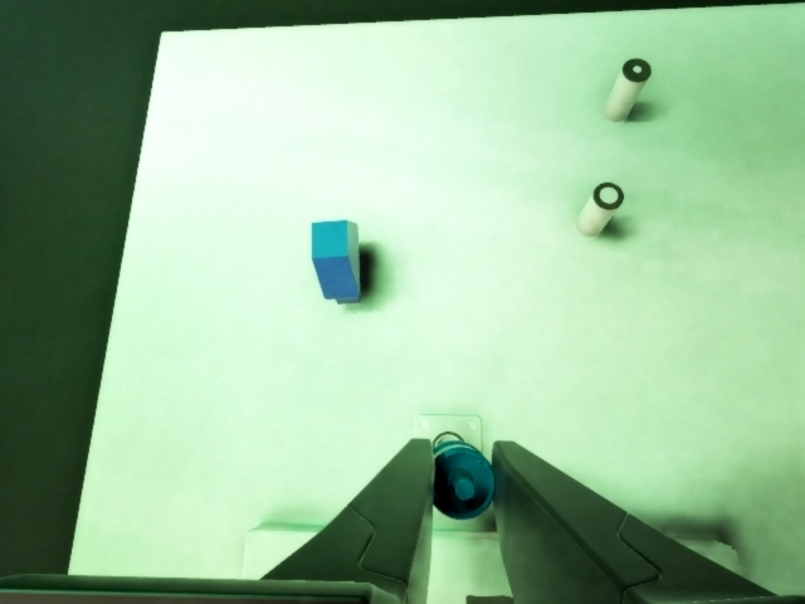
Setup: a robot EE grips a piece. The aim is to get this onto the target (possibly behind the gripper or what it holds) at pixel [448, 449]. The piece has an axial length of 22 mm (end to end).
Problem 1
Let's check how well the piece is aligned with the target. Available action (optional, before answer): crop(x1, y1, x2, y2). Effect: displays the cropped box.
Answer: crop(370, 410, 510, 550)
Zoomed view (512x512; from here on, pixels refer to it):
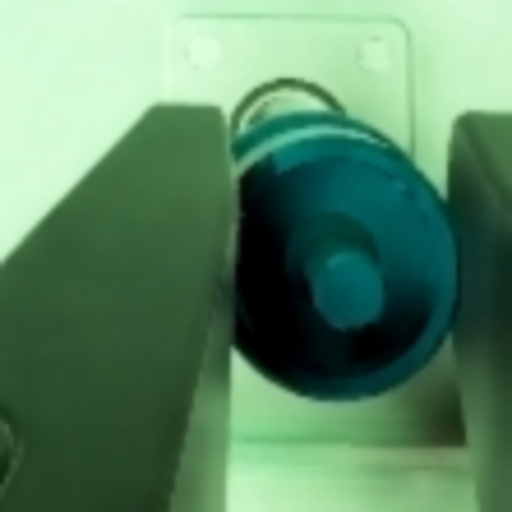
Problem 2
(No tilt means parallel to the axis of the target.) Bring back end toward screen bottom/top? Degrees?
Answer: Toward screen top, 4°
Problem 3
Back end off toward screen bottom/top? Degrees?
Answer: Toward screen bottom, 4°
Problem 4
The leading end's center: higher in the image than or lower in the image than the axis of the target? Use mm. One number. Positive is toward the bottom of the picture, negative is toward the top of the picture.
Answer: 5.0
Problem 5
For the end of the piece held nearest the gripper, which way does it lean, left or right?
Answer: right
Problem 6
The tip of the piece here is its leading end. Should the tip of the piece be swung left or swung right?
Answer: It should be swung right.
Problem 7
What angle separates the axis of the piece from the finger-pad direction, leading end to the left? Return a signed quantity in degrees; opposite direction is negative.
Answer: -1
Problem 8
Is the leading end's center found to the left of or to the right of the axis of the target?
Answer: Right
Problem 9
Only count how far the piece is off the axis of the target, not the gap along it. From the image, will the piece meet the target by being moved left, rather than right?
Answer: Yes
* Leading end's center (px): [311, 232]
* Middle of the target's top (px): [289, 145]
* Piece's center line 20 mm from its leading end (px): [346, 282]
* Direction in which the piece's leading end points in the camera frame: [0.01, 0.20, 0.98]
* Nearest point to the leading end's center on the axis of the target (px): [290, 146]
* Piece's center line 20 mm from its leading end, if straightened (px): [319, 255]
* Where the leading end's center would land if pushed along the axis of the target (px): [309, 226]
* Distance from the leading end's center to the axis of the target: 5.1 mm
